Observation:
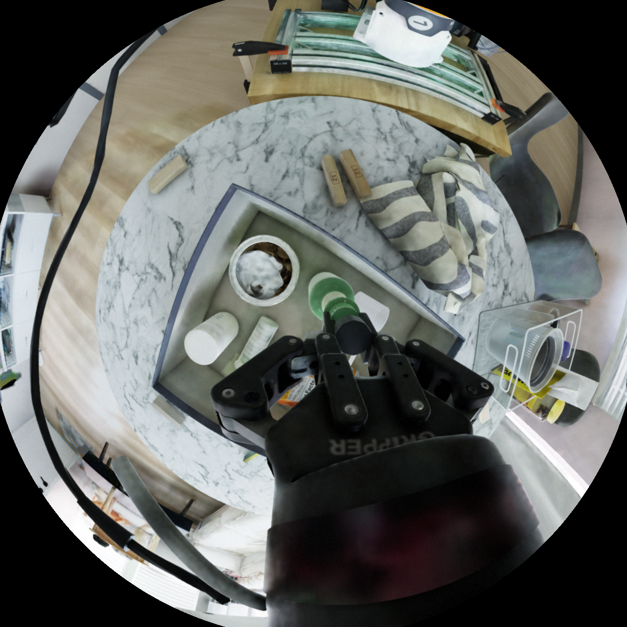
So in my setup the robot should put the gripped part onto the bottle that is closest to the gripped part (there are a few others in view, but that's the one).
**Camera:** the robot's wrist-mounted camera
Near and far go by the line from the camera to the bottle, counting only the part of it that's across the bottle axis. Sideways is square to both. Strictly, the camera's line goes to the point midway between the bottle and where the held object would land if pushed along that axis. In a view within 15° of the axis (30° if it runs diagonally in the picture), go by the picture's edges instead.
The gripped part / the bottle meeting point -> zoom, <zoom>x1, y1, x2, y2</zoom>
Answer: <zoom>300, 270, 400, 370</zoom>
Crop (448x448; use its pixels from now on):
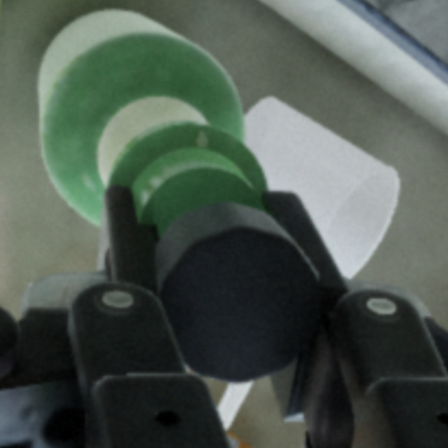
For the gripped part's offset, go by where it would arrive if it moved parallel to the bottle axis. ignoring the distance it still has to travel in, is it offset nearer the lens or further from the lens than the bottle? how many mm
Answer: further from the lens, 5 mm
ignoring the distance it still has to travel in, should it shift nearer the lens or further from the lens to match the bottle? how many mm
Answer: nearer the lens, 5 mm
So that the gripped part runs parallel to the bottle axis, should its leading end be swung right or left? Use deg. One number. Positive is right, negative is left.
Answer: -1
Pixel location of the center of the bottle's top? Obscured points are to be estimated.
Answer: [203, 232]
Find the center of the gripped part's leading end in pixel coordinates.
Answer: [222, 275]
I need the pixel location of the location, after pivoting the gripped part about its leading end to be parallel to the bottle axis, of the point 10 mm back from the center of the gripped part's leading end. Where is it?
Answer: [235, 298]
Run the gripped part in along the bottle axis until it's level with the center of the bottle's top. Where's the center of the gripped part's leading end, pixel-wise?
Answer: [215, 262]
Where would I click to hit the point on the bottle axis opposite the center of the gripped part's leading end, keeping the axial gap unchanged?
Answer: [210, 244]
